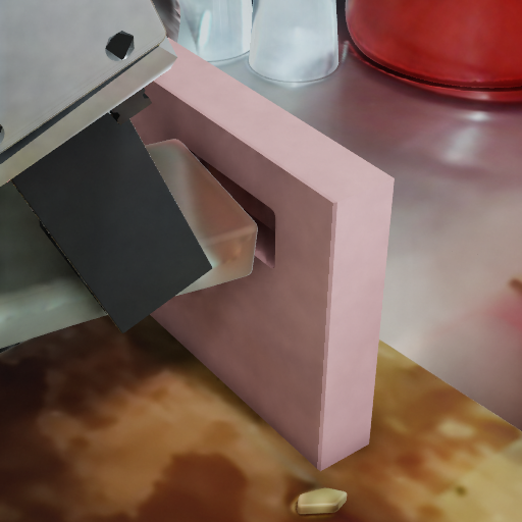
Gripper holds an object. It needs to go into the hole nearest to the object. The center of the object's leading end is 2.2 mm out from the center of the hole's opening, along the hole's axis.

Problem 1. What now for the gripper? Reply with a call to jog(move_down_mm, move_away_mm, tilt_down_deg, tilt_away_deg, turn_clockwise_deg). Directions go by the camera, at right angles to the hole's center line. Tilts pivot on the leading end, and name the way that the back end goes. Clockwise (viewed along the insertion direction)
jog(0.5, 0.1, 6, -2, -7)

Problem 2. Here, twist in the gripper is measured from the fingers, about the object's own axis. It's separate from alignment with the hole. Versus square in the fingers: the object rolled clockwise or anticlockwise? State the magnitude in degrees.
Clockwise, 3°

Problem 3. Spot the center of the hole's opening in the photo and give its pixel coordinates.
(223, 203)

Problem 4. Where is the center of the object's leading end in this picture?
(217, 203)

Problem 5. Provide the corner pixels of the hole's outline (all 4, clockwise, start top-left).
(175, 139), (276, 212), (274, 271), (177, 195)

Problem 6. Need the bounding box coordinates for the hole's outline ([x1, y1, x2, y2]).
[175, 139, 276, 271]

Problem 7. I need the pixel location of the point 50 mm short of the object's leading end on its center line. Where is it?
(55, 247)

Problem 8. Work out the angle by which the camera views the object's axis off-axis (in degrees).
64°

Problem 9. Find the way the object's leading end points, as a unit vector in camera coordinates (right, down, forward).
[0.85, -0.25, 0.47]

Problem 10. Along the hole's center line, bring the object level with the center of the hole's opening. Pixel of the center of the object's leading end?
(223, 201)

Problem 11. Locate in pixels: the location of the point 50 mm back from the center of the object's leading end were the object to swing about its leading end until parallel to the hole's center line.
(63, 263)

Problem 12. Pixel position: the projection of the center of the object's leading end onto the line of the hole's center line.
(217, 205)
